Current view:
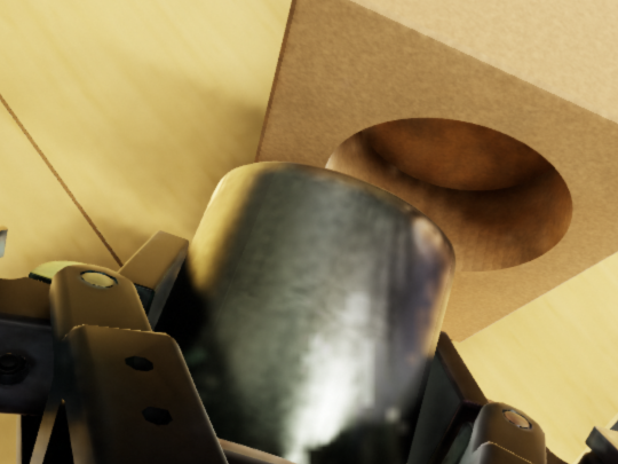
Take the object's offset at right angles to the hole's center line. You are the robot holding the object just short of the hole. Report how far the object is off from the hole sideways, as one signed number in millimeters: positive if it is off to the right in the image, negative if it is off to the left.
-22.4 mm
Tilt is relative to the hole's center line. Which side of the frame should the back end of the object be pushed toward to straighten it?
Right
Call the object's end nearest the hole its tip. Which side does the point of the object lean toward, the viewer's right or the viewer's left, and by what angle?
The viewer's right, 2°
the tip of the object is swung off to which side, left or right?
right
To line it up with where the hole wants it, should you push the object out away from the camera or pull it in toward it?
Push out
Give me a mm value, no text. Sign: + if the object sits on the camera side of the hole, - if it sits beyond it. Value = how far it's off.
2.2
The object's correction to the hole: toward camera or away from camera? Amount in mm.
Away from camera, 2.2 mm.
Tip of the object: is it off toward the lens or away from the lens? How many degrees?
Toward the lens, 9°
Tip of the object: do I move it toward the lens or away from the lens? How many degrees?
Away from the lens, 9°
